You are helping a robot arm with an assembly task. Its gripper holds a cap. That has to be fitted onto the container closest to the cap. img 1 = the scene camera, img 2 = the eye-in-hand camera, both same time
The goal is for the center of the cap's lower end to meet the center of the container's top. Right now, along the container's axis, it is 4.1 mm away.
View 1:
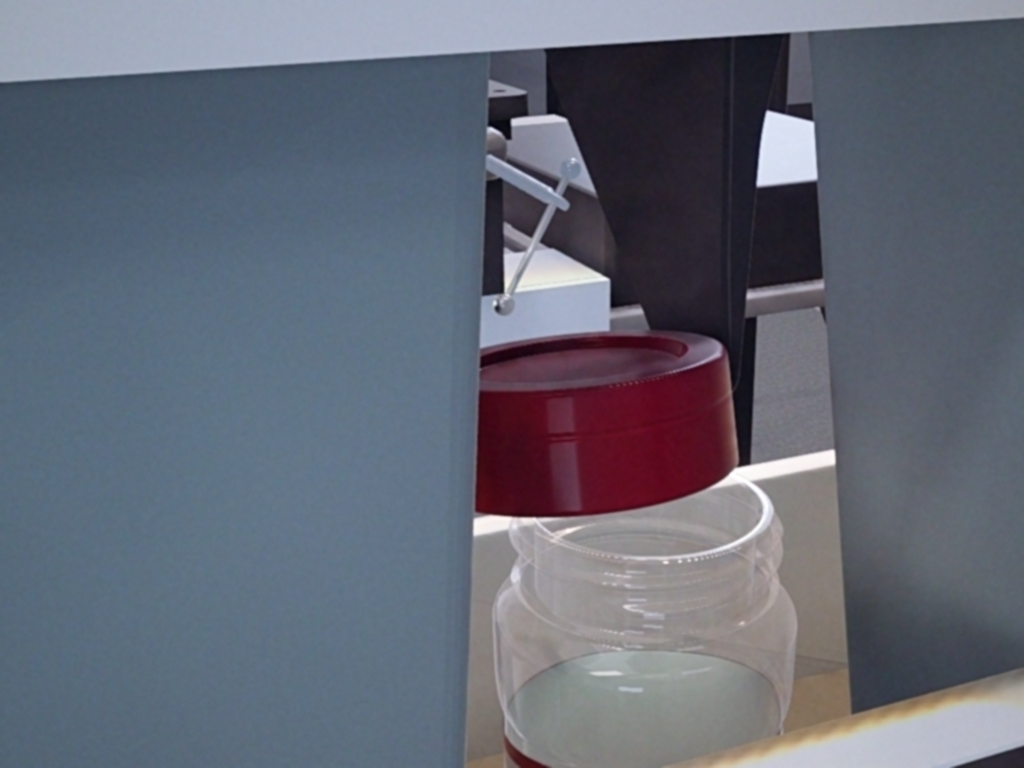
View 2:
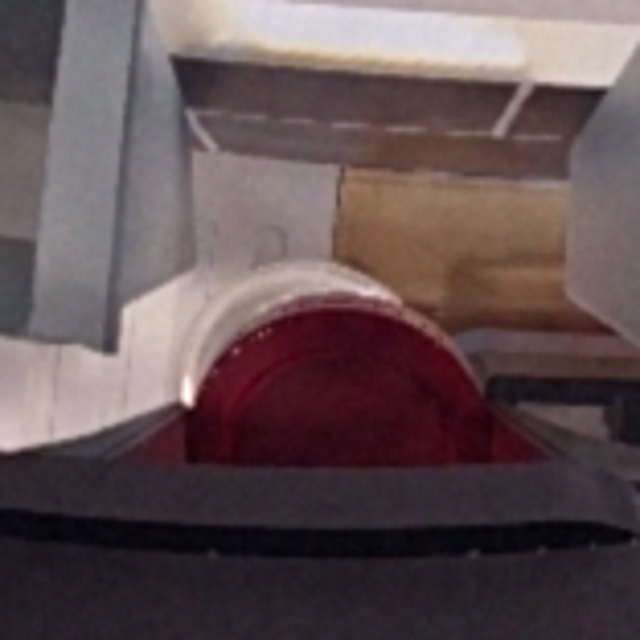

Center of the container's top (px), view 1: [646, 503]
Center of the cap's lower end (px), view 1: [583, 471]
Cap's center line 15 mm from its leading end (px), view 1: [573, 370]
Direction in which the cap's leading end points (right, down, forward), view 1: [0.10, 0.97, 0.20]
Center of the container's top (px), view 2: [296, 388]
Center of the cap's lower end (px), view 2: [339, 429]
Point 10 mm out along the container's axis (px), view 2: [292, 390]
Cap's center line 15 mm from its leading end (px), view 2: [338, 454]
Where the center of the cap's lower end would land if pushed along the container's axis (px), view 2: [339, 428]
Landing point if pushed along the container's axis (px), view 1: [583, 497]

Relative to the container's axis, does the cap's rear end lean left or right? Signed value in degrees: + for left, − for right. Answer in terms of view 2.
-1

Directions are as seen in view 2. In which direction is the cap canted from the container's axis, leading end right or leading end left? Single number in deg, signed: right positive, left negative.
-1

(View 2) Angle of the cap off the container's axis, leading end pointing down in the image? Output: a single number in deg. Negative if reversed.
-10

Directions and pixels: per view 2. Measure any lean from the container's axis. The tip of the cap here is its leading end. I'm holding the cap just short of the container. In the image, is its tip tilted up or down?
Up

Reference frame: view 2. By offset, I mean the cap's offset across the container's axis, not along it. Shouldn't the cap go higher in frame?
Yes

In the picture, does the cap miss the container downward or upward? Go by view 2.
It misses downward in the picture.

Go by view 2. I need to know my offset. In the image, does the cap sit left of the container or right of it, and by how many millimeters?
Right of it, 6.7 mm

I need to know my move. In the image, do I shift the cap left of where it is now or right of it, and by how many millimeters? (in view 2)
Left of it, 6.7 mm
